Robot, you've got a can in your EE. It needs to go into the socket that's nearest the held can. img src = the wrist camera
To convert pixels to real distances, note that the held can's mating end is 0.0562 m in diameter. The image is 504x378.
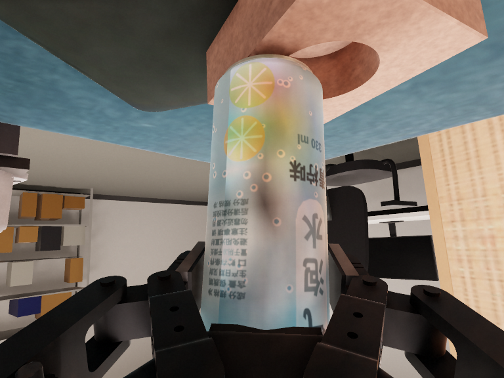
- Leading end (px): [268, 83]
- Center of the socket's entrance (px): [322, 76]
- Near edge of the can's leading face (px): [260, 52]
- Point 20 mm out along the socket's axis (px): [326, 110]
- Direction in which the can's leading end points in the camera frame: [0.03, -0.97, 0.23]
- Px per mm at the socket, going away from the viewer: 1.0
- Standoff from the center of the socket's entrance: 4.4 mm
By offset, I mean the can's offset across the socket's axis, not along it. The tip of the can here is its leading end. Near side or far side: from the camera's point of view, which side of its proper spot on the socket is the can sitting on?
Near side
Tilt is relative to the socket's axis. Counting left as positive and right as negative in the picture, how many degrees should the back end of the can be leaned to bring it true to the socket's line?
-4°
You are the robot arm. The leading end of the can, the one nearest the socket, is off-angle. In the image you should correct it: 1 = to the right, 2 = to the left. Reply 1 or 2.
2
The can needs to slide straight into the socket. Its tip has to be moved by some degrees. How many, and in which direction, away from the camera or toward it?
4 degrees, toward the camera.
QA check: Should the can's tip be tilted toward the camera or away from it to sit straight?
The tip should be tilted 4° toward the camera.
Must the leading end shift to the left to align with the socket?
No
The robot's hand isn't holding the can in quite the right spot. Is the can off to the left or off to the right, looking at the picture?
It's off to the left.
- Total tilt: 6 deg
